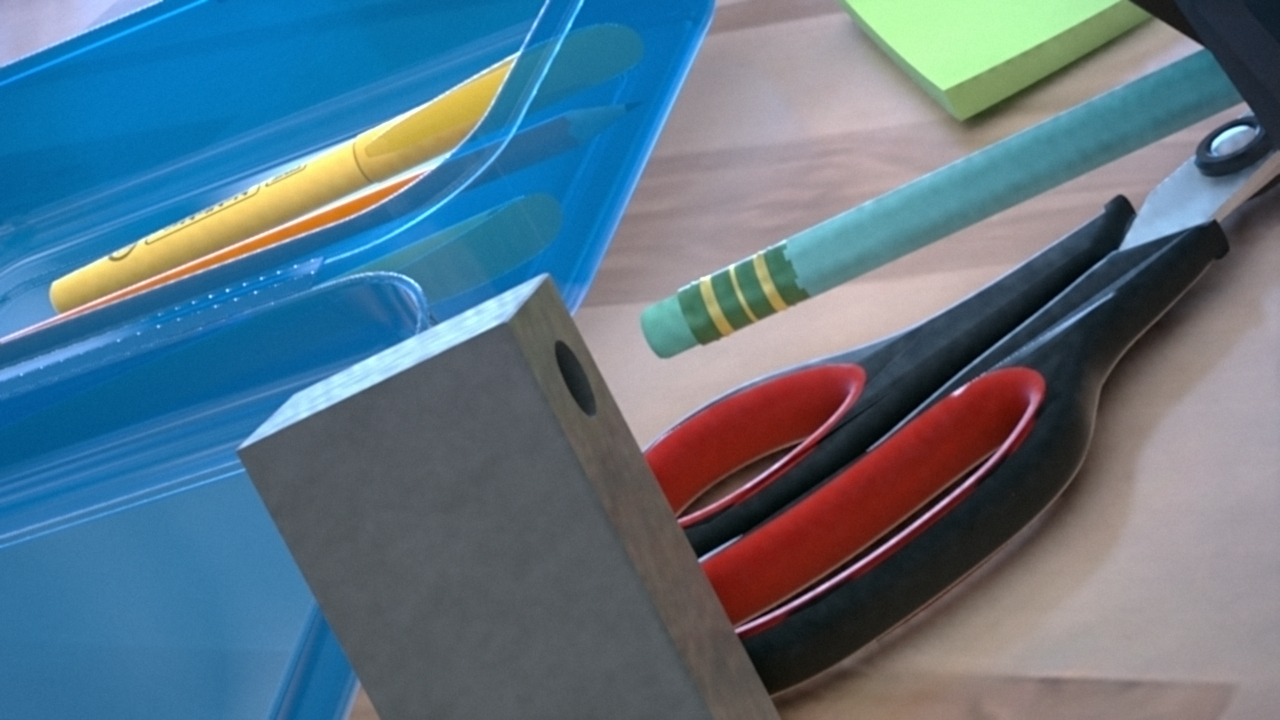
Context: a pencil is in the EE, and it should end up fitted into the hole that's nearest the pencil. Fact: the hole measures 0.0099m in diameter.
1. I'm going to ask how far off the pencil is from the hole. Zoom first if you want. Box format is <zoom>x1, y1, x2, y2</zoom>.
<zoom>470, 120, 880, 530</zoom>
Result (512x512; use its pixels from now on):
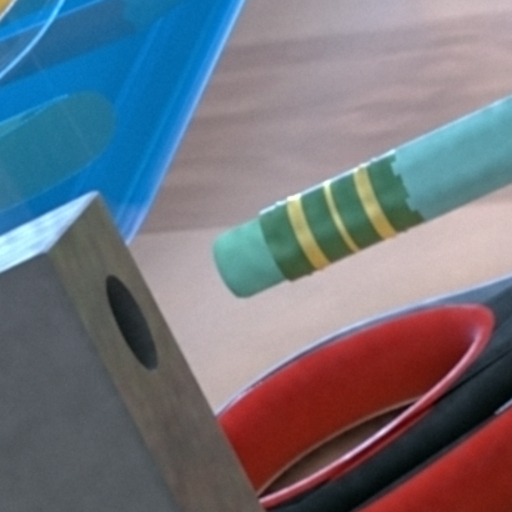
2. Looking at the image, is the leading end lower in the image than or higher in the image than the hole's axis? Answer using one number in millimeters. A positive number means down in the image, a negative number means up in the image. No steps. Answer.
-0.7
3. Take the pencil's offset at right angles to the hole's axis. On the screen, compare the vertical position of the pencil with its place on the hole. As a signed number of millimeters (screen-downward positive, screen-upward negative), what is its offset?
-0.7 mm
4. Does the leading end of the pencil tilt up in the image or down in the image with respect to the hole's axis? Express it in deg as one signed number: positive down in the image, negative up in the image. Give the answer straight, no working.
-1
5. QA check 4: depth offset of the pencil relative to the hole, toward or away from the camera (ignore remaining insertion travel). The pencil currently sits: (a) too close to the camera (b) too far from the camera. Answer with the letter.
b
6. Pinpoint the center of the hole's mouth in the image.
(131, 323)
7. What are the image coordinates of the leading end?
(223, 271)
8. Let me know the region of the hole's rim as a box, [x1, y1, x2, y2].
[105, 274, 157, 371]
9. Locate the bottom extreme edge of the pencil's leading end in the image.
(238, 302)
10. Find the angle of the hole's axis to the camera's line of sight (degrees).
75 degrees
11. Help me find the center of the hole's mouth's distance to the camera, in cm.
37.4 cm
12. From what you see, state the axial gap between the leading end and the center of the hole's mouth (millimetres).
9.5 mm
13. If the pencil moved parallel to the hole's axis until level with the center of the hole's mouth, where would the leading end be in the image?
(134, 313)
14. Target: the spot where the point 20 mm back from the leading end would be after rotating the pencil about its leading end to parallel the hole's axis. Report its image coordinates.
(415, 180)
